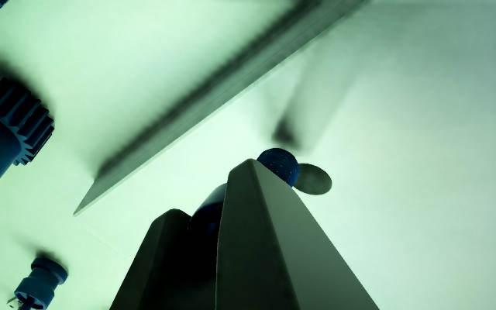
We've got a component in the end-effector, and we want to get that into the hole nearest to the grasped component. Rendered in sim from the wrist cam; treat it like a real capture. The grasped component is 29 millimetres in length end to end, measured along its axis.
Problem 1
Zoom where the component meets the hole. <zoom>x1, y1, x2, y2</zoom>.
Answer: <zoom>200, 90, 340, 230</zoom>
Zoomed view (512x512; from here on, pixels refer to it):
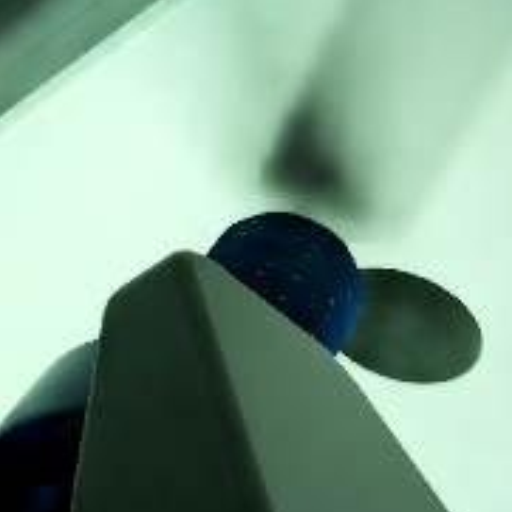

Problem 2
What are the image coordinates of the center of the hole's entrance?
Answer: (398, 328)

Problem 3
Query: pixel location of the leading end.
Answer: (284, 283)

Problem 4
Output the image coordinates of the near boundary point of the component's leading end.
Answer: (313, 215)

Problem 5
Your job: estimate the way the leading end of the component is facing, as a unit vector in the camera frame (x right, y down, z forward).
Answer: [0.30, -0.36, 0.88]

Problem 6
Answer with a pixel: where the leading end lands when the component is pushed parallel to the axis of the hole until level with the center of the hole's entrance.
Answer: (306, 231)

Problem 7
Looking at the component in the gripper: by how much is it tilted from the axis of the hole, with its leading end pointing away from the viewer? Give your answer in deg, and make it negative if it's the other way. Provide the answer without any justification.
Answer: +25.1

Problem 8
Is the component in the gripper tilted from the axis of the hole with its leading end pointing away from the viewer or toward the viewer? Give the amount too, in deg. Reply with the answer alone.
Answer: Away, 25.1°

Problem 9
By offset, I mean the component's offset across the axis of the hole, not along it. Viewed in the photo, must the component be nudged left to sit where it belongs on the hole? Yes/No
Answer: No

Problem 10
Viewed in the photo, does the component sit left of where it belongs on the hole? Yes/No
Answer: Yes

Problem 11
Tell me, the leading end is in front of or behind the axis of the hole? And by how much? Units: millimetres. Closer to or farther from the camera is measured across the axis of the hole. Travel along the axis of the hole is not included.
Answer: In front, 4.8 mm

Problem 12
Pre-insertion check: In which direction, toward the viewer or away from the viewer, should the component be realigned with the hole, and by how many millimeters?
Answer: Away from the viewer, 4.8 mm

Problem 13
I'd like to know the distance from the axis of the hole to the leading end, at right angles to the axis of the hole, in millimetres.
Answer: 7.9 mm
